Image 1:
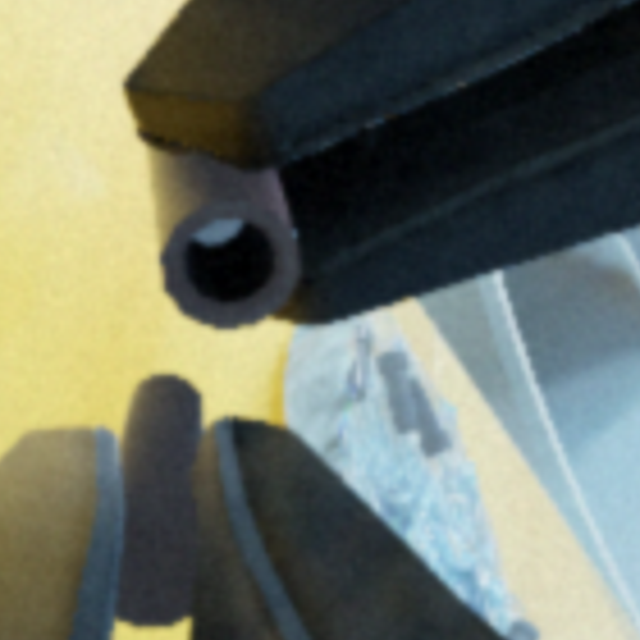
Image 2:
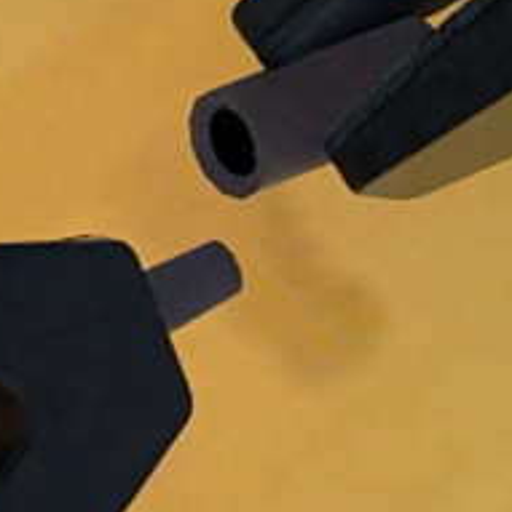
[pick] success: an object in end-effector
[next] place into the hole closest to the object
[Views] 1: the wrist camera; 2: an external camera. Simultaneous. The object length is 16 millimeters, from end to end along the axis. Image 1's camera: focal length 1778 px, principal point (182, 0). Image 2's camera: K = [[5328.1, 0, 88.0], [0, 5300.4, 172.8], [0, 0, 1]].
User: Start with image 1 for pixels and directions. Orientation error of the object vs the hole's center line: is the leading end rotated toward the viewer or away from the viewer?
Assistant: toward

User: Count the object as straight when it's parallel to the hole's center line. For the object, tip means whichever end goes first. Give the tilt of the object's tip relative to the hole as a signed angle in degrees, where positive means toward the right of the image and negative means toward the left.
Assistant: +6°

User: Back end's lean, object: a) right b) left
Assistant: b

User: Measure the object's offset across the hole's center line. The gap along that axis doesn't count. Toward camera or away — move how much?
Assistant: 8 mm toward the camera.

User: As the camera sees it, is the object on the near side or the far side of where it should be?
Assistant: the far side

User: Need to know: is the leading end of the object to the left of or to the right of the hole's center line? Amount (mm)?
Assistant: 5 mm left

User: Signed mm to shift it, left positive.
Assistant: -5 mm
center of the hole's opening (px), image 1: (230, 265)
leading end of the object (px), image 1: (166, 405)
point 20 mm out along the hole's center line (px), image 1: (259, 429)
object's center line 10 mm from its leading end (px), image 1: (156, 507)
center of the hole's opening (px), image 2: (227, 144)
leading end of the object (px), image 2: (223, 267)
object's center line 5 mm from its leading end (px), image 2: (171, 294)
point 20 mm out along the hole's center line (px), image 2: (14, 225)
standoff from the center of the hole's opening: 1 mm
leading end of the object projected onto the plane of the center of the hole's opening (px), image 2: (238, 261)
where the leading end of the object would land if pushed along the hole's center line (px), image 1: (165, 394)
